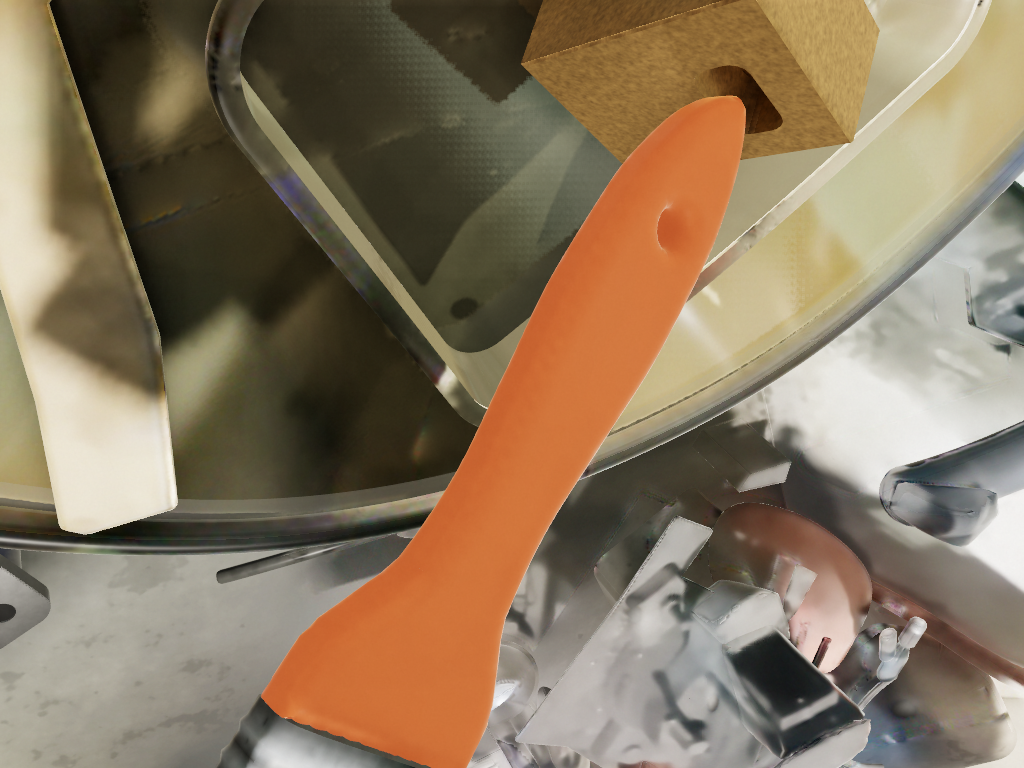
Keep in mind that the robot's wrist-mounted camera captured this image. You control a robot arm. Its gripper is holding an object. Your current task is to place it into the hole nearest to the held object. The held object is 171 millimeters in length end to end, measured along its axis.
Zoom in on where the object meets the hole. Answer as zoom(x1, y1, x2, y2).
zoom(400, 0, 930, 530)
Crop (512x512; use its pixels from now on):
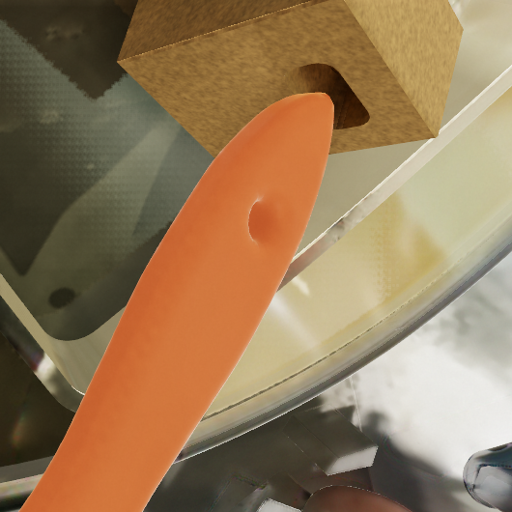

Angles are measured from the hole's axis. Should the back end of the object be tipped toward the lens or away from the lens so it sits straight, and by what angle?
Away from the lens, 2°

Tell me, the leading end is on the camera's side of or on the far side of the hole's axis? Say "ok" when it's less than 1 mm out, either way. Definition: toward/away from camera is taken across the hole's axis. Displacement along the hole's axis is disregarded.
Camera's side

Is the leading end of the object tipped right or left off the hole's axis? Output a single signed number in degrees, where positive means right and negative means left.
12

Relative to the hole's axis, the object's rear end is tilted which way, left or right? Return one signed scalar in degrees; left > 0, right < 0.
12

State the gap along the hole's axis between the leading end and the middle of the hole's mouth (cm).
0.26

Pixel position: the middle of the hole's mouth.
(327, 98)

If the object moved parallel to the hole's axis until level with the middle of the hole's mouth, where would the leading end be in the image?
(320, 85)

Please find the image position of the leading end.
(316, 98)

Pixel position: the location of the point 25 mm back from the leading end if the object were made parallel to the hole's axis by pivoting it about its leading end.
(280, 228)

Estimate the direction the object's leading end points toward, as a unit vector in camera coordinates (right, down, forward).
[0.49, -0.84, 0.23]
